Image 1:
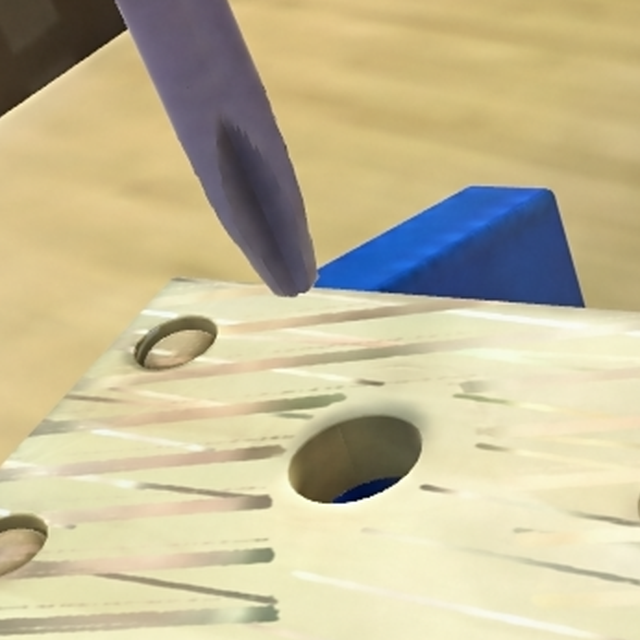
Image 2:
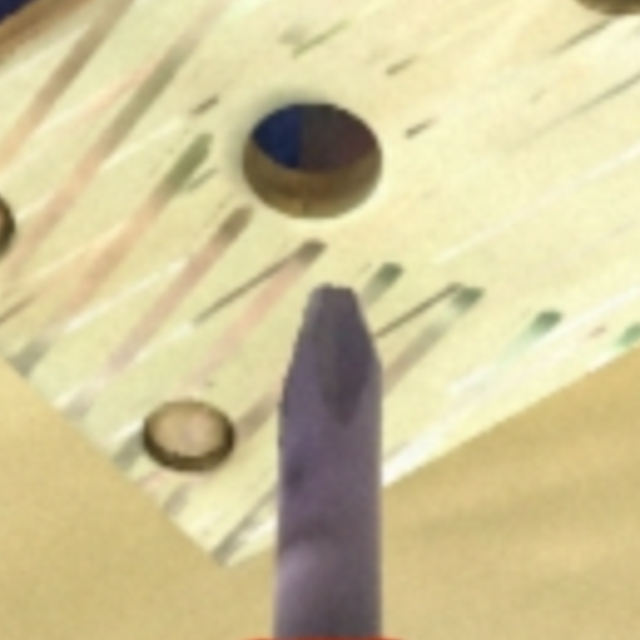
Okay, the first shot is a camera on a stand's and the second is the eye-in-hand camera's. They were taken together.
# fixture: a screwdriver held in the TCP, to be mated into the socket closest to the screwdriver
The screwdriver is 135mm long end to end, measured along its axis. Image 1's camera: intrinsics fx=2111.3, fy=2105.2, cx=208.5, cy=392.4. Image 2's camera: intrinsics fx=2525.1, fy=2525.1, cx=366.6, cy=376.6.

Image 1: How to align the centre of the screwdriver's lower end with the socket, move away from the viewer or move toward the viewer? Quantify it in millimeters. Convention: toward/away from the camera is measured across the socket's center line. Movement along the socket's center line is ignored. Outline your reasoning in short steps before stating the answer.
Image 1: leading end at [297, 286], socket at [354, 457]
Image 2: leading end at [332, 297], socket at [313, 162]
Let g be the gap along the axis, d the offset away from image 1's camera, and s the offset to the right in image 1
s ≈ 0.4 mm
In image 1 it looks 18.0 mm out along the axis: 0.81 g + 0.58 d = 18.0
In image 2 it looks 2.4 mm across the axis (right is positive): -0.99 d + 0.17 s = 2.4
Solving: g = 23.9 mm, d = -2.4 mm
So: 2.4 mm away

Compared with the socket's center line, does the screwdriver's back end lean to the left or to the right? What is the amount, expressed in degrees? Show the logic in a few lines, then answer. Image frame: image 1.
Leading end at [297, 286]
20 mm back along its center line: [225, 121]
If it were straight, that would be at [236, 115]
The difference has a component of 12.3 px to the left
At about 10.59 px/mm, that's 12.3 / 10.59 = 1.2 mm
Its back end leans asin(1.2 / 20) = 3° that way, so its leading end points to the right
So: 3 deg left
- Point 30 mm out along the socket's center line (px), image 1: [271, 225]
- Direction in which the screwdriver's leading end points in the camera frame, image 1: [0.36, 0.75, 0.55]
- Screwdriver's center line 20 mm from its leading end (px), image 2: [330, 437]
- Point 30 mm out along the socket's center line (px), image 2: [306, 335]
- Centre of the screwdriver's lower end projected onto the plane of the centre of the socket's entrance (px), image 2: [336, 163]
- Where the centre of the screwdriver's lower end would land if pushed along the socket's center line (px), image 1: [362, 468]
